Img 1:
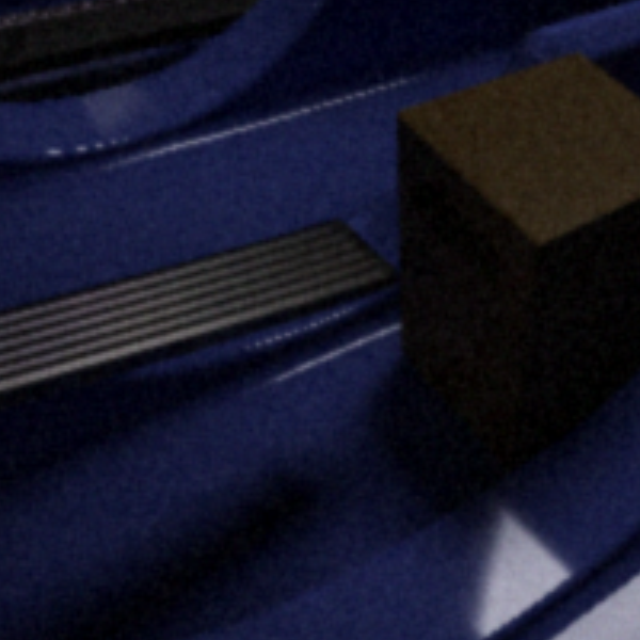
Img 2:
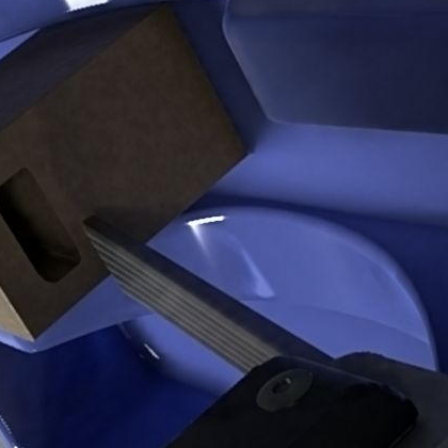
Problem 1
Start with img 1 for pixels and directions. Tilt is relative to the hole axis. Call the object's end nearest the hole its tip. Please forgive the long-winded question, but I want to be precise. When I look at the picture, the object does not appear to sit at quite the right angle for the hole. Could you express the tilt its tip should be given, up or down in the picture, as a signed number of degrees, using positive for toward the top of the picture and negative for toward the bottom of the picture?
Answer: +5.3°
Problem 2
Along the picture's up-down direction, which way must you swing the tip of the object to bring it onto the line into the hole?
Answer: Upward
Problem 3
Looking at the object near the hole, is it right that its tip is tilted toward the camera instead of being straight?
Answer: No
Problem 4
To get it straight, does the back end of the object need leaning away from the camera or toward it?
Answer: Away from the camera
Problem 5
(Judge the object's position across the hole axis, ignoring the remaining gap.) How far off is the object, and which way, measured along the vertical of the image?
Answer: 2.7 mm toward the top
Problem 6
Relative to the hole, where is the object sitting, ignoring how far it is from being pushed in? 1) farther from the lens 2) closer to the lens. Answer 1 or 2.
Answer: 1
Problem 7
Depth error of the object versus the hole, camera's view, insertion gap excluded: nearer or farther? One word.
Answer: farther
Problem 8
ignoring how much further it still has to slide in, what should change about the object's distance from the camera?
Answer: make it closer
